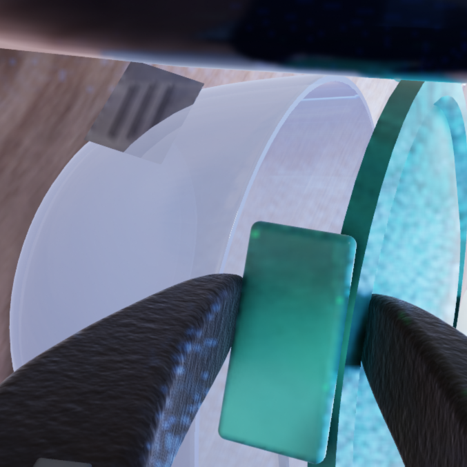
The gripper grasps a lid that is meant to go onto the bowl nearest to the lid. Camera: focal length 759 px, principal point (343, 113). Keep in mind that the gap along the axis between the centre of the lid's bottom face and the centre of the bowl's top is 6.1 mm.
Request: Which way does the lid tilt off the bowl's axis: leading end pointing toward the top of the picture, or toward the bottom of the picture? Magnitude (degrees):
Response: 0°
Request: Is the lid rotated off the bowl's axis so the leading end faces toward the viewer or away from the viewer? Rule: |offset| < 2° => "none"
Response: none
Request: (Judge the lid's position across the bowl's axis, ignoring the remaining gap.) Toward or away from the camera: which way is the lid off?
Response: Away from the camera
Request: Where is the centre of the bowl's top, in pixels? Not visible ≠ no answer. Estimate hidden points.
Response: (314, 311)
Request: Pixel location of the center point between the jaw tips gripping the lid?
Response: (301, 317)
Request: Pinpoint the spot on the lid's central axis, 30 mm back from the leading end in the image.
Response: (442, 320)
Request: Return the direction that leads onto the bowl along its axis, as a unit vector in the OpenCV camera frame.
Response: [-0.95, -0.11, 0.31]
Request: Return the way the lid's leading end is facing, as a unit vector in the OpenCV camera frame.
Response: [-0.94, -0.11, 0.32]
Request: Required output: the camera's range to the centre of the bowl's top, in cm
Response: 22.7 cm
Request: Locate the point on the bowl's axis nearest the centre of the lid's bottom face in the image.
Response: (334, 315)
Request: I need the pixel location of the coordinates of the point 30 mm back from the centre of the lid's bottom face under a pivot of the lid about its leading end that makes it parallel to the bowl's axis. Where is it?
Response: (442, 320)
